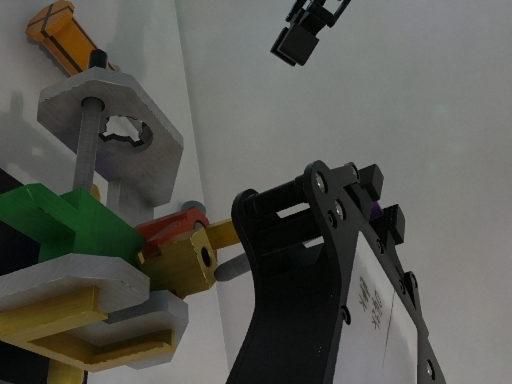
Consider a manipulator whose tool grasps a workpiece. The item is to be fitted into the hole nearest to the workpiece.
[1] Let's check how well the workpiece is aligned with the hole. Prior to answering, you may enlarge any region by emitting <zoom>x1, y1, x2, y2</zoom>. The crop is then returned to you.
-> <zoom>170, 220, 290, 340</zoom>
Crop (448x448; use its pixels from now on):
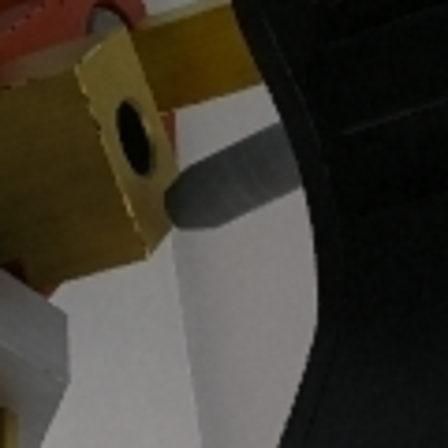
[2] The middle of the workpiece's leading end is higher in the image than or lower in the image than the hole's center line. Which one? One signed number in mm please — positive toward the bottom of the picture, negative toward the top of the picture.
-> +9.4
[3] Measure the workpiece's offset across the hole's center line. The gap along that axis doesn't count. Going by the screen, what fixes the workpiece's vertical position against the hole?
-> Bring it higher
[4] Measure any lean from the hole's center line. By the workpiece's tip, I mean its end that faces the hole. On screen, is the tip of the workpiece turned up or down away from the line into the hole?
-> down
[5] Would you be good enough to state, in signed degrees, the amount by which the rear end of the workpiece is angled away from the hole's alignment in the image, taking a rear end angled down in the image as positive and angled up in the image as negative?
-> -9.1°
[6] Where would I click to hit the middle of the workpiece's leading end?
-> (173, 211)
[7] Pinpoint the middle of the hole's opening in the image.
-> (136, 138)
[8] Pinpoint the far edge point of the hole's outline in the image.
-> (150, 135)
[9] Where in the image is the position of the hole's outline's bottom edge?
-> (146, 175)
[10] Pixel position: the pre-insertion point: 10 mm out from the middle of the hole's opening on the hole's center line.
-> (213, 115)
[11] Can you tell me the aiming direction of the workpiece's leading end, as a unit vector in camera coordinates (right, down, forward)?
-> [-0.86, 0.45, 0.23]
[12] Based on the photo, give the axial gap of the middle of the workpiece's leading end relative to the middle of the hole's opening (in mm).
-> 1.9 mm
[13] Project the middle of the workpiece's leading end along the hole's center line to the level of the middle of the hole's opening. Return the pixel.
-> (158, 215)
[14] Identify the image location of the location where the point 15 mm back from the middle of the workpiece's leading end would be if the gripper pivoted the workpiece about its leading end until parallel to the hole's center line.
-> (290, 177)
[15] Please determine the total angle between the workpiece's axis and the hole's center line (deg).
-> 9.1 degrees
